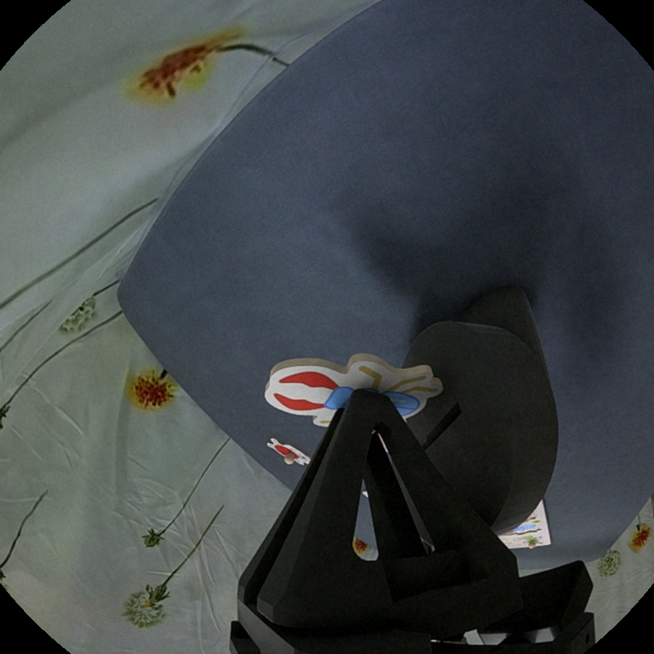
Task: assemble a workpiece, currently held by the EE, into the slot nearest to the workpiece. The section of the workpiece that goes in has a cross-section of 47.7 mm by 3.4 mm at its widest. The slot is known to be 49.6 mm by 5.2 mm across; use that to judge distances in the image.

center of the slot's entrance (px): (431, 437)
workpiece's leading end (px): (421, 406)
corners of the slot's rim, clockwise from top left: (457, 400), (462, 412), (411, 463), (409, 454)
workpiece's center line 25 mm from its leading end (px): (371, 399)
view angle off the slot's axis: 60 degrees
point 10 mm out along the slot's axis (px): (411, 438)
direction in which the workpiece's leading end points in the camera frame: [0.94, 0.23, 0.26]
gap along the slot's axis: 4.5 mm
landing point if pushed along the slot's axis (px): (429, 406)
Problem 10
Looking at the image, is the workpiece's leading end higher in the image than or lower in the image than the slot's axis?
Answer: higher
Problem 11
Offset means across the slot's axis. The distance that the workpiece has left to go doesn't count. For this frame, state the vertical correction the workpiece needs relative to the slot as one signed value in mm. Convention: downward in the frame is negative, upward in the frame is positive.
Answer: -13.8 mm
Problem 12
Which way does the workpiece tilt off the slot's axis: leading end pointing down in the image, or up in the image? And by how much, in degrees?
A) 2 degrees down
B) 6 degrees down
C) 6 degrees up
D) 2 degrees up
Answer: B
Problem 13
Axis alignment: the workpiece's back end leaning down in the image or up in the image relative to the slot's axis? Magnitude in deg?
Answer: 6 degrees up
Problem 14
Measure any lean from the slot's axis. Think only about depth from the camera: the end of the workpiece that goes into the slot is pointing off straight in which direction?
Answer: Away from the camera
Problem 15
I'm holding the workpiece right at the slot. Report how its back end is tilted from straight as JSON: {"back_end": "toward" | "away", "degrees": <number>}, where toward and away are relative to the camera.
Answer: {"back_end": "toward", "degrees": 9}
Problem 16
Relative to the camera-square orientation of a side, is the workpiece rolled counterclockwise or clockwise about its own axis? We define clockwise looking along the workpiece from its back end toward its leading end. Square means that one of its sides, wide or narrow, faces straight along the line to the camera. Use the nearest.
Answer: counterclockwise
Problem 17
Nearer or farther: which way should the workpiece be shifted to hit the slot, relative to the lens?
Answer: Nearer
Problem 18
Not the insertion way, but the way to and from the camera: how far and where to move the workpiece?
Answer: 1.5 mm closer to the camera
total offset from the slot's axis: 13.9 mm
